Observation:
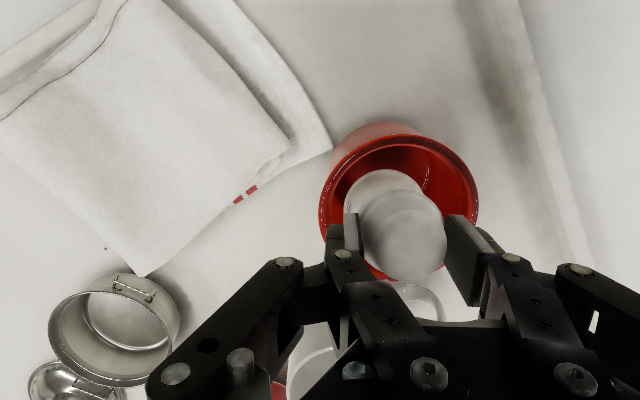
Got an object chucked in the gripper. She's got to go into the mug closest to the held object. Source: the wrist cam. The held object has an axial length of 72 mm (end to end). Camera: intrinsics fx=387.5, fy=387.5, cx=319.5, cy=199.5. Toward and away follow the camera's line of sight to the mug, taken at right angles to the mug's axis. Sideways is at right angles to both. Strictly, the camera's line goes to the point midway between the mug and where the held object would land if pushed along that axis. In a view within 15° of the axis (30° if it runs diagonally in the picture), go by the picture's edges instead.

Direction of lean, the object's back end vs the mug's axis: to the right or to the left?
Right

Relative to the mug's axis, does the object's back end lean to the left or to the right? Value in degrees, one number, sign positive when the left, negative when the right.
-4

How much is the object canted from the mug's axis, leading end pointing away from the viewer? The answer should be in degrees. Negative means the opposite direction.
+11

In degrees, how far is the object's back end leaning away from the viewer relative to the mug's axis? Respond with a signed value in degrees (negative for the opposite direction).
-11

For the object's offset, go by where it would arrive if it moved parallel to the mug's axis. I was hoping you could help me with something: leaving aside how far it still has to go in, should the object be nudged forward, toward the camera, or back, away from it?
back

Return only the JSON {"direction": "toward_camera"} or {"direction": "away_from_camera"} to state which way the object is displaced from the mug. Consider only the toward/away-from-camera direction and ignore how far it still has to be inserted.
{"direction": "toward_camera"}

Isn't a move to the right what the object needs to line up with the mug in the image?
Yes

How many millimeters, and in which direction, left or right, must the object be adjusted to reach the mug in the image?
5.7 mm, right

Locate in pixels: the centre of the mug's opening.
(397, 214)

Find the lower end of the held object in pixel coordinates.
(384, 209)

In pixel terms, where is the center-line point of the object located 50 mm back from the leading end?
(400, 233)

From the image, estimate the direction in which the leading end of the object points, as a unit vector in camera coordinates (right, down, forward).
[0.02, -0.18, 0.98]

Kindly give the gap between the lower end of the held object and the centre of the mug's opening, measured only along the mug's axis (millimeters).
4.5 mm

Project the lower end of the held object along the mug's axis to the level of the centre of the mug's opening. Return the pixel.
(383, 206)
